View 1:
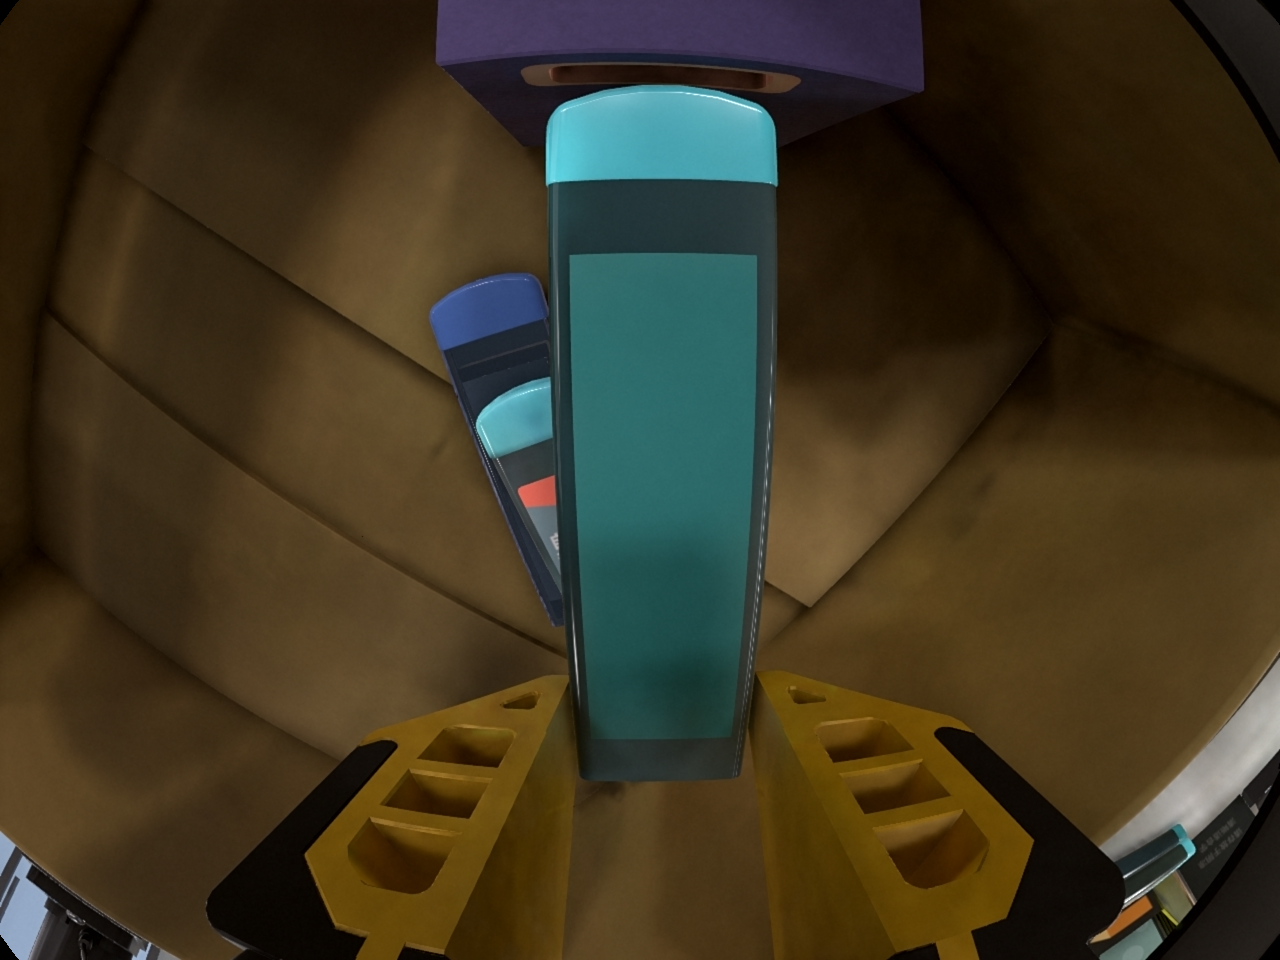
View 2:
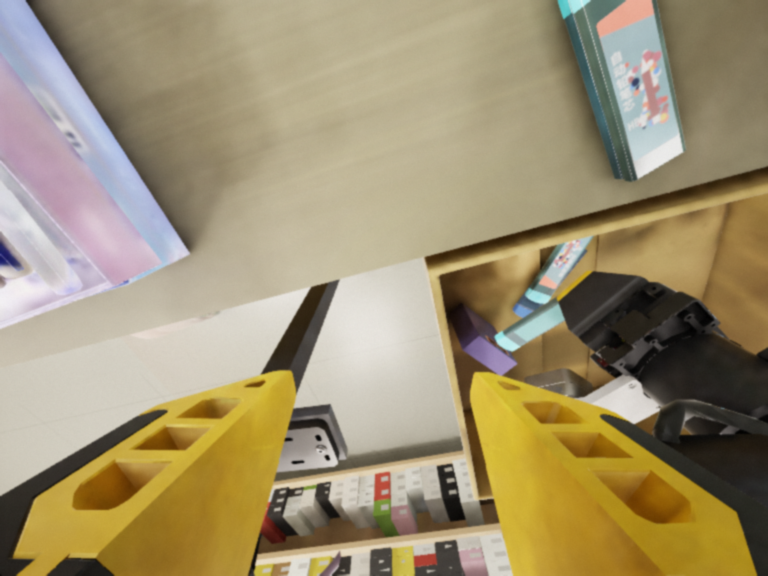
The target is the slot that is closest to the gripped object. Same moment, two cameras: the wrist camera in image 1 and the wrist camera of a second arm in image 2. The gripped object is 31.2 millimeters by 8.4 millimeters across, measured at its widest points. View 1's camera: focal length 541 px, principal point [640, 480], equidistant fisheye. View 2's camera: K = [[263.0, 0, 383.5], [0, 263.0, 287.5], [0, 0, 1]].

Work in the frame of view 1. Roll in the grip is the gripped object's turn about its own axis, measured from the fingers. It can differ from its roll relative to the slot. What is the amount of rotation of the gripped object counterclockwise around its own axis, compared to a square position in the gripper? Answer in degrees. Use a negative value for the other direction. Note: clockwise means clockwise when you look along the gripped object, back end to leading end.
-1
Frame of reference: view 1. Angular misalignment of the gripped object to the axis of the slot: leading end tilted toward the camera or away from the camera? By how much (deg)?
away, 10 deg
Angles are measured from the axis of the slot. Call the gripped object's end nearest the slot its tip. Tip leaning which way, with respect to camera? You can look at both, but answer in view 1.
Away from the camera.
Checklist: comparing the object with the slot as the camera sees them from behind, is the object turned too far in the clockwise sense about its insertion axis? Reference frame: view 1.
No
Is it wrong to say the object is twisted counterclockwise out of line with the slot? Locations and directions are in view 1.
No
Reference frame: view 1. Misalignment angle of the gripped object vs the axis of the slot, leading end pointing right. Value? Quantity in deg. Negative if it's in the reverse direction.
-1
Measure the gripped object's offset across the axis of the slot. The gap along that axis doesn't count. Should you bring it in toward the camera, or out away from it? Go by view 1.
Out away from it
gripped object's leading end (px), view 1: [660, 92]
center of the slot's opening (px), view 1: [661, 74]
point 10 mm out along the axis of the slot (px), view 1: [661, 136]
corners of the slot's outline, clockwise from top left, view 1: [546, 66], [779, 75], [761, 90], [553, 83]
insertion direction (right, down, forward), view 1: [0.00, -0.90, -0.44]
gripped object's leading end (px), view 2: [501, 345]
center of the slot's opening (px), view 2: [497, 345]
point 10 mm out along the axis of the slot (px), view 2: [504, 340]
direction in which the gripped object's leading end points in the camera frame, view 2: [-0.60, 0.61, 0.51]
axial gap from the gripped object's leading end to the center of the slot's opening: 3.7 mm
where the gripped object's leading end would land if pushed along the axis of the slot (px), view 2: [498, 347]
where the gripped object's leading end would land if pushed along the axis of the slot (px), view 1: [660, 69]
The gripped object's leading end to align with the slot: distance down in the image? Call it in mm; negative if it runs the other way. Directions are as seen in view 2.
-2.0
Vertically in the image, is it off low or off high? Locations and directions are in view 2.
Low
